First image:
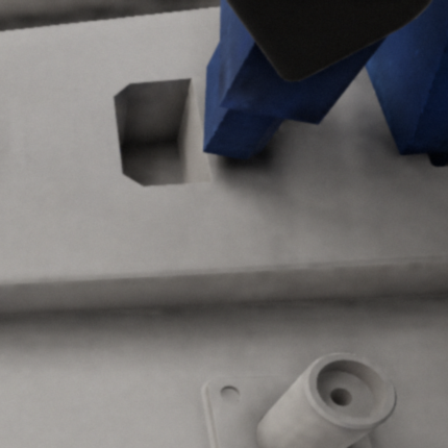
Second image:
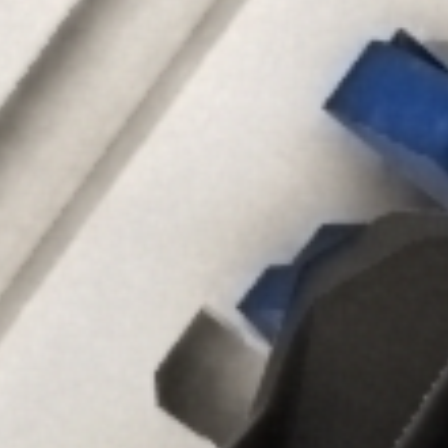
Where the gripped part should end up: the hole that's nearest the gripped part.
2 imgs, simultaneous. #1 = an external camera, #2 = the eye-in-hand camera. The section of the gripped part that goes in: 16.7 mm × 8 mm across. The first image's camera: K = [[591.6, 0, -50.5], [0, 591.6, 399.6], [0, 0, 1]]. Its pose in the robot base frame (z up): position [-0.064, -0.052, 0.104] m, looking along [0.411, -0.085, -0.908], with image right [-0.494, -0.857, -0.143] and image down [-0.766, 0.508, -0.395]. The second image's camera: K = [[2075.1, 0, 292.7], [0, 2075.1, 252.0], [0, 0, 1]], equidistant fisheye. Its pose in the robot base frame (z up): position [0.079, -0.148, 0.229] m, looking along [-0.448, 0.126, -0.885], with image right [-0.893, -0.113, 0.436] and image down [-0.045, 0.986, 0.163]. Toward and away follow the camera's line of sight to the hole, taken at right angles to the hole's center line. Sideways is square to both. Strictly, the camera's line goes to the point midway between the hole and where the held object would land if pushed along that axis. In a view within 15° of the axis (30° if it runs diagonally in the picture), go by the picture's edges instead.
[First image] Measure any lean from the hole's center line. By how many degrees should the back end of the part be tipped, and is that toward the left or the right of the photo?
11°, toward the left.

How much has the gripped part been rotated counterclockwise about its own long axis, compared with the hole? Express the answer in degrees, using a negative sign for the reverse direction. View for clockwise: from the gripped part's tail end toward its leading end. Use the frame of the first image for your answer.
-10

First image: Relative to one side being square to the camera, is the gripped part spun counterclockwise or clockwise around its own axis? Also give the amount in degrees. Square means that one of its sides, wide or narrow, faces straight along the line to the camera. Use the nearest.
21° counterclockwise

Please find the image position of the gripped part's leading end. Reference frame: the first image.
[232, 113]

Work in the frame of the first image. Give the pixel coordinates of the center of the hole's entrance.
[159, 130]

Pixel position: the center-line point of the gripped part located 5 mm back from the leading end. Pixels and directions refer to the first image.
[251, 81]

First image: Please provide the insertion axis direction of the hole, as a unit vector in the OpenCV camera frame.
[0.14, 0.39, 0.91]

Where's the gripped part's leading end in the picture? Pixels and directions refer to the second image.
[306, 332]

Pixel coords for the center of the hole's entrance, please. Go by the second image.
[243, 398]

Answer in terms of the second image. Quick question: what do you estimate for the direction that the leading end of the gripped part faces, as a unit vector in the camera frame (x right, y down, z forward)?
[-0.55, 0.00, 0.84]

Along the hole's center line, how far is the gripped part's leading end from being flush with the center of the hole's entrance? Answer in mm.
2 mm

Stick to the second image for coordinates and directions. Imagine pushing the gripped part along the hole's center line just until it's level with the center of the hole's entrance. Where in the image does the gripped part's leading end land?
[296, 328]

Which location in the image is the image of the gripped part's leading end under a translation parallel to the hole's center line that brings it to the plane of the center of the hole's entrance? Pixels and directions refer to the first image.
[228, 126]
